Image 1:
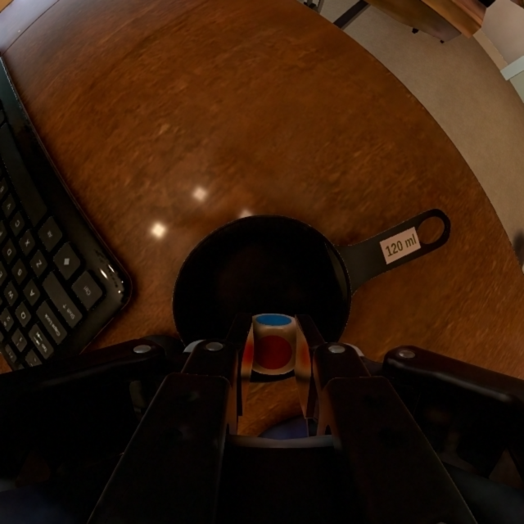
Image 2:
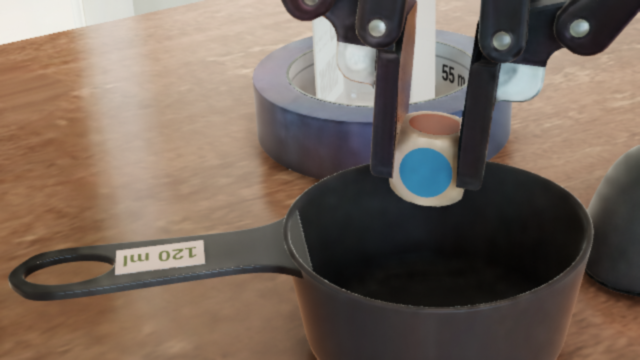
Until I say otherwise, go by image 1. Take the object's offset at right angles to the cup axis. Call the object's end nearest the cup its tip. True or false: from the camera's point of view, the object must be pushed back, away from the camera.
False

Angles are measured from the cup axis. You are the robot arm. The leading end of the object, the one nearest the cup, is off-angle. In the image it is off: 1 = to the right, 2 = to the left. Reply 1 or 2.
1
